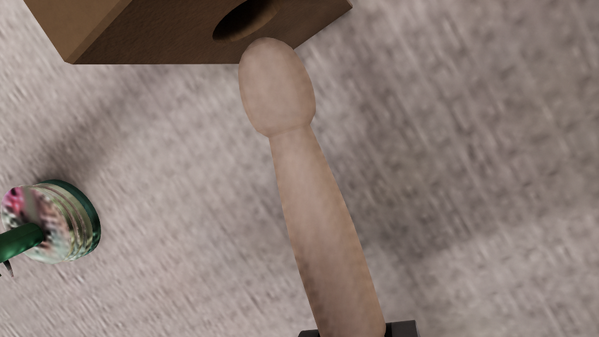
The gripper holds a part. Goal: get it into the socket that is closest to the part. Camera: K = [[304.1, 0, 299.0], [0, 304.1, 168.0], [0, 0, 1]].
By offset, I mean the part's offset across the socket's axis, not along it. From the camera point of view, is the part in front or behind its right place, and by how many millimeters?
Behind, 2 mm

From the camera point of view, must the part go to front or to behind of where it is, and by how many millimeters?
To front, 2 mm

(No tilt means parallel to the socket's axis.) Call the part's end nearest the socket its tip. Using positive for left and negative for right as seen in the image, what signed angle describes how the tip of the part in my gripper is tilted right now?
-12°

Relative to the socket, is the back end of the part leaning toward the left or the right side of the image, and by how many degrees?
Toward the left side, 12 degrees
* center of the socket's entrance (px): (249, 19)
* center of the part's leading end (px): (260, 40)
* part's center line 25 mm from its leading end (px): (299, 163)
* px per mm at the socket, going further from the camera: 2.0
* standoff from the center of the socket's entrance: 4 mm
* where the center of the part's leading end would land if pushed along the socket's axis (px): (250, 22)
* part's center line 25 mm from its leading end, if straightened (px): (324, 153)
